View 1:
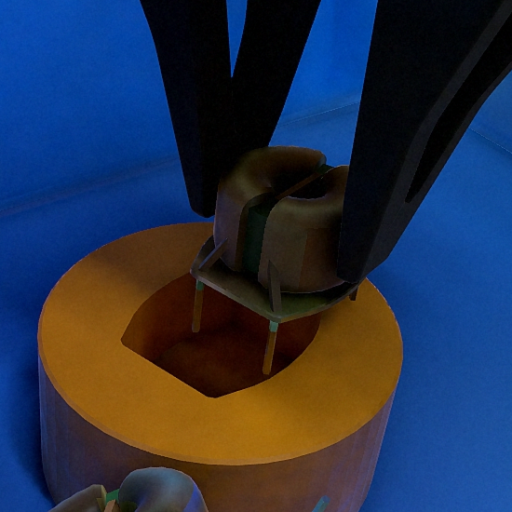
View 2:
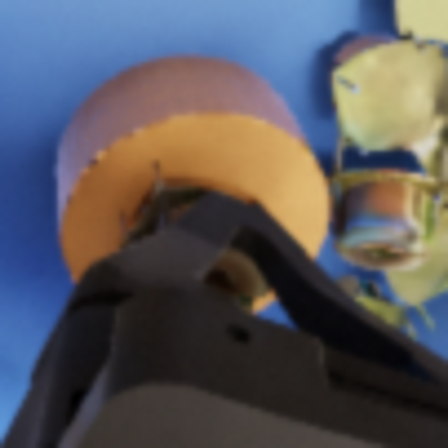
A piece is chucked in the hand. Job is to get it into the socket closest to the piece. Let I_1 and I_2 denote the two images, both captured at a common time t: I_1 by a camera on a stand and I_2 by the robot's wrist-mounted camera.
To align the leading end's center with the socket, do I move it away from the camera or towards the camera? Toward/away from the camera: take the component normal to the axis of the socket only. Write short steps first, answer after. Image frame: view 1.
View 1: leading end at x=277, y=313, socket at x=227, y=321
View 2: leading end at x=192, y=209, socket at x=198, y=233
Let g be the gap along the axis, d the offset away from view 1's camera, and s the offset to the right in view 1
s ≈ 8.9 mm
In view 1 it looks 2.3 mm out along the axis: 0.76 g + 0.65 d - 0.02 s = 2.3
In view 2 it looks 0.1 mm across the axis (right is positive): -0.98 d + 0.18 s = 0.1
Solving: g = 1.9 mm, d = 1.5 mm
Final answer: Towards
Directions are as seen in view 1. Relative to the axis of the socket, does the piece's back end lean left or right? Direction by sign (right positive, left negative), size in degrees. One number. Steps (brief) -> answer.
Leading end at x=277, y=313
20 mm back along its center line: x=292, y=224
If it were straight, that would be at x=291, y=225
The difference has a component of 1.0 px right
At about 5.79 px/mm, that's 1.0 / 5.79 = 0.2 mm
Its back end leans asin(0.2 / 20) = 1° that way, so its leading end points left
Final answer: +1
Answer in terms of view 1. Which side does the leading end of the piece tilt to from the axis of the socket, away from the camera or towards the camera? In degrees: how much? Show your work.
If it were straight, the piece would be seen about 50° from end-on
It's seen about 51° from end-on
Its back end leans 51 - 50 = 1° away from the camera, so its leading end points towards the camera
Final answer: Towards, 1°
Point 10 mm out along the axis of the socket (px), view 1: x=232, y=278
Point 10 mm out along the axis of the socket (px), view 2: x=205, y=259
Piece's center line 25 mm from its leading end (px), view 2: x=209, y=278
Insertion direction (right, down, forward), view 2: [-0.17, -0.44, 0.88]
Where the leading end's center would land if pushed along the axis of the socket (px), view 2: x=190, y=204
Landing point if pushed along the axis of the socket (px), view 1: x=276, y=322
